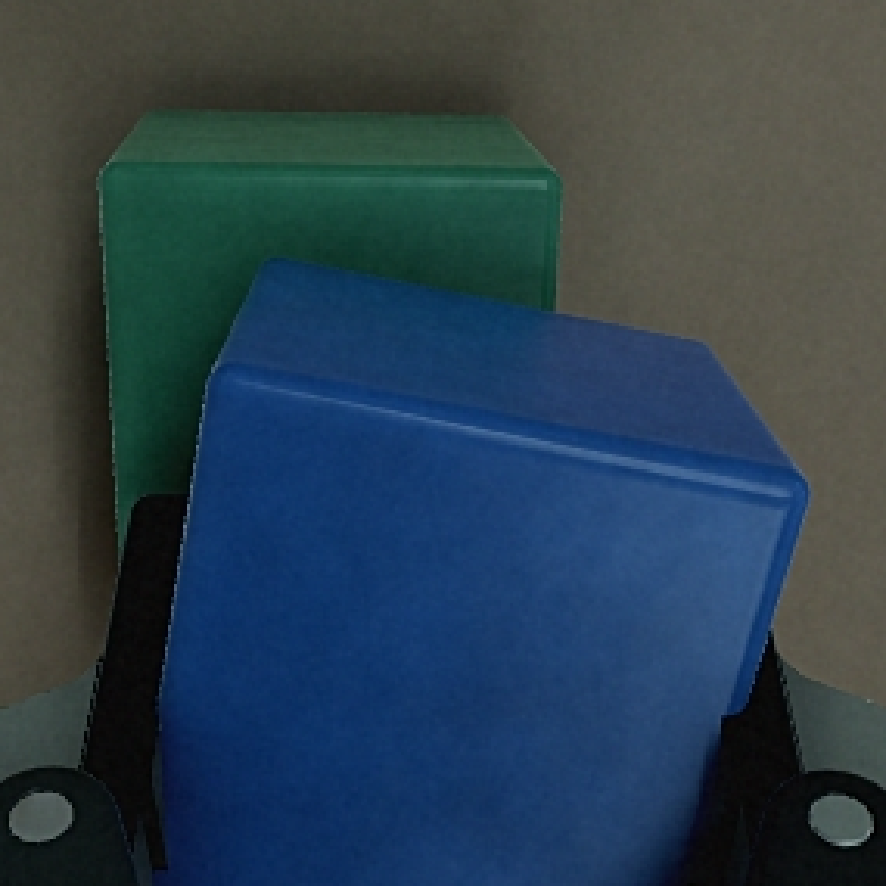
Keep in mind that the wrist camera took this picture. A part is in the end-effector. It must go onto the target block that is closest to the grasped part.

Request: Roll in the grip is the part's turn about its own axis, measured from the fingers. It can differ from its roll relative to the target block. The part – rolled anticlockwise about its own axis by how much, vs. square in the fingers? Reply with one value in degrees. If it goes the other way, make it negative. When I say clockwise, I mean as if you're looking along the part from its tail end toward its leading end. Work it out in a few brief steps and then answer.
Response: Across its leading end, its midline runs from (227, 469) to (656, 550)
Square in the fingers, that would run from (225, 510) to (663, 511)
So it's rolled about 11° clockwise
Answer: -11
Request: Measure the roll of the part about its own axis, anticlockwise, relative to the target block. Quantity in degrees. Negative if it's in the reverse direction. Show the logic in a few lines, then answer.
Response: Across its leading end, its midline runs from (227, 469) to (656, 550)
Matched to the target block, that would run from (225, 506) to (662, 514)
So it's rolled about 10° clockwise
Answer: -10
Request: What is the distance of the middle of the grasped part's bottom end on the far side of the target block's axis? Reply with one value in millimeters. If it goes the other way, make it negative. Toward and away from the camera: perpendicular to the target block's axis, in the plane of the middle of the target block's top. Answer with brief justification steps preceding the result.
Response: Leading end at (444, 510), target block at (332, 394)
Gap along the axis ≈ 4.0 mm
Pushed straight on, it lands at (441, 498)
Its miss has a component of 118.6 px further from the camera
Scale that way ≈ 8.41 px/mm
Offset = 118.6 / 8.41 = 14.1 mm
Answer: 14.1
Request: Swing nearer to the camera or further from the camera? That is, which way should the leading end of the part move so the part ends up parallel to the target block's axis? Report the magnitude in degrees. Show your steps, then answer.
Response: If it were straight, the part would be seen about 21° from end-on
It's seen about 19° from end-on
Its tail end leans 21 - 19 = 2° nearer to the camera, so its leading end points further from the camera
Answer: Nearer, 2 degrees
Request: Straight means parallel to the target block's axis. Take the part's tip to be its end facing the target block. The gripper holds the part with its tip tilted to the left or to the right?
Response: The tip is tilted to the right.
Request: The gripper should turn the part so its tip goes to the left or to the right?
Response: So the tip goes to the left.
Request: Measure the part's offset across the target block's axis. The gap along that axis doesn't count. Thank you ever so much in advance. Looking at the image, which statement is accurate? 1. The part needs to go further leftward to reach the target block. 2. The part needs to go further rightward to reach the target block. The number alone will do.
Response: 1
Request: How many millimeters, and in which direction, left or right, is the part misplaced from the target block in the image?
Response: 10.6 mm, right
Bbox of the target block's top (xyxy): [96, 165, 564, 599]
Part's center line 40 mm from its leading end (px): (452, 655)
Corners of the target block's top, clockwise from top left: (96, 165), (564, 171), (540, 597), (120, 599)
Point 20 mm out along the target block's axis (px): (335, 450)
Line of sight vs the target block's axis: 16 degrees
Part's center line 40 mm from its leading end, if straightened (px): (478, 663)
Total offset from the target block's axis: 17.6 mm
